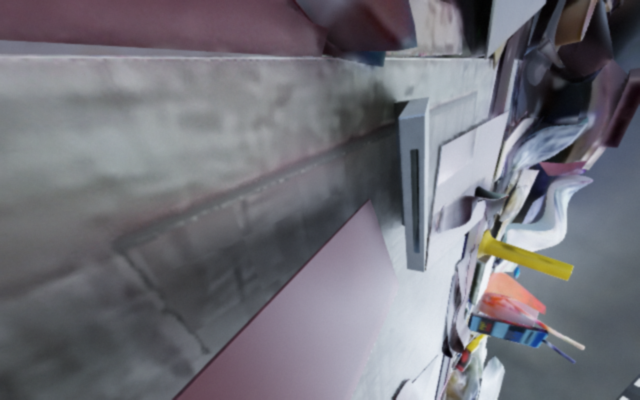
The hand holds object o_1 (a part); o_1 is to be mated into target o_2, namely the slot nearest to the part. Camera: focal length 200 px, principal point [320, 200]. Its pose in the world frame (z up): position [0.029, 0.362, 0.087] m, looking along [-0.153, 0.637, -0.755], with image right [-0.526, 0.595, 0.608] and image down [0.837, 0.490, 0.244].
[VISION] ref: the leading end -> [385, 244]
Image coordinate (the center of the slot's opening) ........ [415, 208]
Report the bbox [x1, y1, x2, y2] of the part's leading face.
[368, 198, 399, 285]

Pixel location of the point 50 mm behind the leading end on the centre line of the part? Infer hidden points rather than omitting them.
[347, 305]

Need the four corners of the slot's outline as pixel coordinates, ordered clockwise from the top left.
[410, 149], [418, 148], [419, 253], [413, 252]

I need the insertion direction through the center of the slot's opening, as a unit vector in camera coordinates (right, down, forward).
[0.44, -0.53, 0.72]

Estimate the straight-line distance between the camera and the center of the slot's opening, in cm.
12.7 cm

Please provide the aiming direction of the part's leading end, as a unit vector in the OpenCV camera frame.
[0.59, -0.43, 0.68]

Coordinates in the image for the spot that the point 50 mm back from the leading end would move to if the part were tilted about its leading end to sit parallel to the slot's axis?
[363, 318]

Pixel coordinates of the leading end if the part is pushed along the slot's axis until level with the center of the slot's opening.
[387, 238]

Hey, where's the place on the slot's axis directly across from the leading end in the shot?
[414, 215]

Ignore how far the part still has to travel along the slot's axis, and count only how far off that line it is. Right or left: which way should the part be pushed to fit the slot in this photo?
It should be pushed to the right.

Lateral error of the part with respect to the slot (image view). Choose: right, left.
Left

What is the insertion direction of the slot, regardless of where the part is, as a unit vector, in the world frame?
[-0.79, 0.46, -0.41]

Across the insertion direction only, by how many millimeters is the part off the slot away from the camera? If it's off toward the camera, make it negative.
+29 mm

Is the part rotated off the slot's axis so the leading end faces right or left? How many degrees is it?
Right, 9.7 degrees

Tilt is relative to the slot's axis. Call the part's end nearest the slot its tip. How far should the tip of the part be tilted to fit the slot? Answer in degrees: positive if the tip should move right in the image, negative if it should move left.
-9.7°

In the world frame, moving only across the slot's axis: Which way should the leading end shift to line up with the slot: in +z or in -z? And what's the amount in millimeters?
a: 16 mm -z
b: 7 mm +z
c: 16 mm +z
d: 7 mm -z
c

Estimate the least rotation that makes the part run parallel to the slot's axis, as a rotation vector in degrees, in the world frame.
[-6, -6, 5]

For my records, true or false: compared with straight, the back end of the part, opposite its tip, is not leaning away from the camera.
True

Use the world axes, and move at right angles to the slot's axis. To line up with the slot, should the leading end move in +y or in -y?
-y

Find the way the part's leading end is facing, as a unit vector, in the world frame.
[-0.78, 0.57, -0.27]

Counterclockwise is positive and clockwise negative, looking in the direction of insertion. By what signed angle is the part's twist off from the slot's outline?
+12.7°

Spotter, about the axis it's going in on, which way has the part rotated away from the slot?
Counterclockwise
